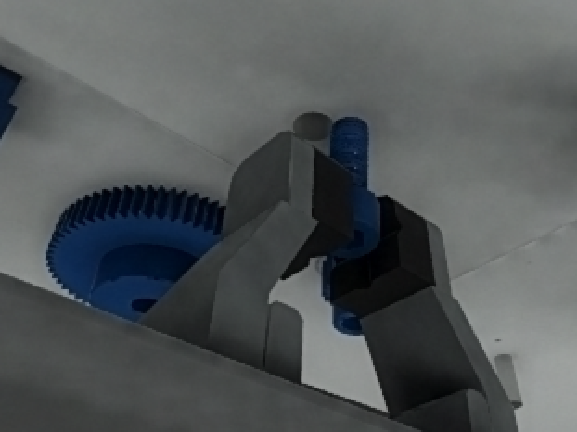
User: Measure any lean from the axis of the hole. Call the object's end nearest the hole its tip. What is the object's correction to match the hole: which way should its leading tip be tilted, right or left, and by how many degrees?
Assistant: Left, 3.6 degrees

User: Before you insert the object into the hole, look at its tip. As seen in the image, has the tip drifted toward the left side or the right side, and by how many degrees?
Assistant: The right side, 3.6 degrees

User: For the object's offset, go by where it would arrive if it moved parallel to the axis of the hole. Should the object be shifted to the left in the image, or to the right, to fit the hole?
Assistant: It should be shifted to the left.
